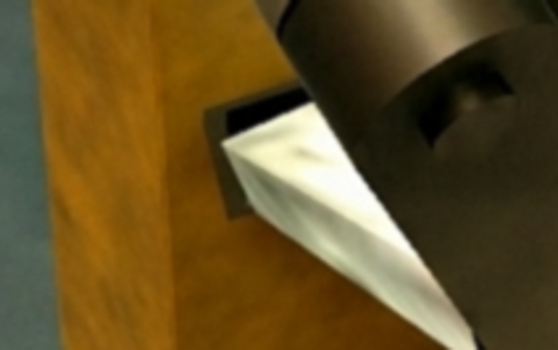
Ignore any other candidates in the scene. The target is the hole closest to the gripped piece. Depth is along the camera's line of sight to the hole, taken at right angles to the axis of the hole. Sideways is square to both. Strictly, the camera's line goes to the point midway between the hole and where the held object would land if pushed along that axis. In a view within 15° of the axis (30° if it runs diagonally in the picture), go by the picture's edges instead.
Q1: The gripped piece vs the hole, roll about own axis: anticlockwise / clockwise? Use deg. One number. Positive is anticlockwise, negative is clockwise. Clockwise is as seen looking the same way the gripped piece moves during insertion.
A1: 1.4
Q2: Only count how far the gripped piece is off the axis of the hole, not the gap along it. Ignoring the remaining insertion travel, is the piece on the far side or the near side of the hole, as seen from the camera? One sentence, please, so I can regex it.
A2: It is on the near side.
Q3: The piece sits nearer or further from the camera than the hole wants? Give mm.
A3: Nearer, 5 mm.
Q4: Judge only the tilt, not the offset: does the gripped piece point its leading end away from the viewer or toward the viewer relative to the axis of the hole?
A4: away
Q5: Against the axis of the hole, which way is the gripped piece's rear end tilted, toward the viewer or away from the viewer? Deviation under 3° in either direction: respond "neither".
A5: toward
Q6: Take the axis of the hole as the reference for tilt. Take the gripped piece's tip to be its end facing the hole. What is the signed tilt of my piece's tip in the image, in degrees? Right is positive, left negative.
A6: -12.1°
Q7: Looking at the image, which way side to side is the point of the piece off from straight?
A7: Left
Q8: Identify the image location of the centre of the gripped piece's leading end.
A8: (326, 134)
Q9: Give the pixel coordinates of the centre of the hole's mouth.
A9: (358, 119)
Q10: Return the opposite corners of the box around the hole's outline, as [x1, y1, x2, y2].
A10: [227, 31, 486, 205]
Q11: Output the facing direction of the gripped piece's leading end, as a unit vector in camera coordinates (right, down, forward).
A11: [-0.51, -0.40, 0.76]
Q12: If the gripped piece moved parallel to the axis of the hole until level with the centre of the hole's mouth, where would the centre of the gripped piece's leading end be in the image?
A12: (305, 107)
